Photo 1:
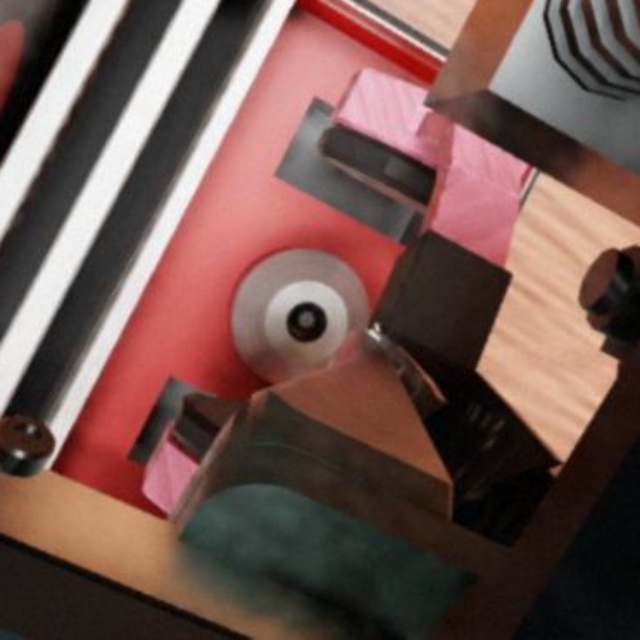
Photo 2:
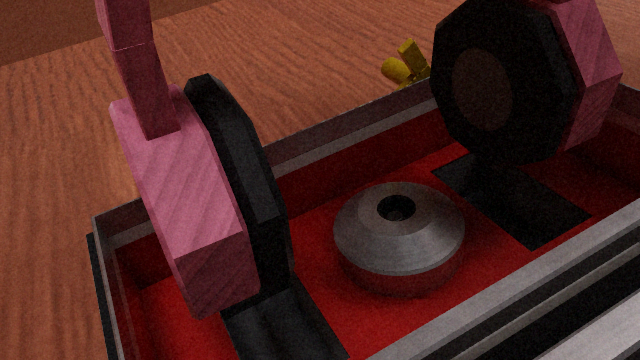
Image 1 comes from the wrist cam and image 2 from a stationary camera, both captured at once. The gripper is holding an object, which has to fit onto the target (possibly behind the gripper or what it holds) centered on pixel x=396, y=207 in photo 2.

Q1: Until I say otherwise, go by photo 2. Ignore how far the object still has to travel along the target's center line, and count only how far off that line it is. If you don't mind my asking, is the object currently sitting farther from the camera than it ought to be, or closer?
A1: closer

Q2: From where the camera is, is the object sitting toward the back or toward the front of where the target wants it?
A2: front

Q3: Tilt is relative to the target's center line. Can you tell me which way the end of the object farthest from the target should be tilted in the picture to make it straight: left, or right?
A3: Left

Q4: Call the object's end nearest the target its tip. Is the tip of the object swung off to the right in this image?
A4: No.

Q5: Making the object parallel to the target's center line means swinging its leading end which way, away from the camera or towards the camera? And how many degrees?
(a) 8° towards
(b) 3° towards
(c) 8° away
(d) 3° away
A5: b

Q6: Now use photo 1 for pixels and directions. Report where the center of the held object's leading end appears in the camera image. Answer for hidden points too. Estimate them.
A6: (324, 303)

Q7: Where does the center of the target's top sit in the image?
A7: (306, 322)

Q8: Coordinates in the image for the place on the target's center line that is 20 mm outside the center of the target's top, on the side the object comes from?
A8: (322, 334)

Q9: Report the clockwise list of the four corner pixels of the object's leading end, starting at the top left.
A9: (387, 97), (458, 137), (263, 506), (189, 472)

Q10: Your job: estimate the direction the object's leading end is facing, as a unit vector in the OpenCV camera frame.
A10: [-0.20, -0.10, 0.97]

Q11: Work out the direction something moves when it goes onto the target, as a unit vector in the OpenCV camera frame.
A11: [-0.30, -0.10, 0.95]

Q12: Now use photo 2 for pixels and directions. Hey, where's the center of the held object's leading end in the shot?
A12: (374, 196)

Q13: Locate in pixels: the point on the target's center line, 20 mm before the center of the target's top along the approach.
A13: (392, 151)

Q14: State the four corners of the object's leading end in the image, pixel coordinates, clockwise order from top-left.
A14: (168, 249), (499, 114), (551, 149), (192, 314)

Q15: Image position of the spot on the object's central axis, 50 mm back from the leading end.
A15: (378, 17)

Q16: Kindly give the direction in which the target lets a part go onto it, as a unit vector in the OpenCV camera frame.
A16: [0.15, 0.76, 0.63]

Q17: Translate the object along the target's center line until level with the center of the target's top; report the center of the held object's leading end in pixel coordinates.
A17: (376, 217)

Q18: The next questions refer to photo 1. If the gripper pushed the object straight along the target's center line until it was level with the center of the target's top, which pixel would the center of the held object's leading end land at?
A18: (318, 299)
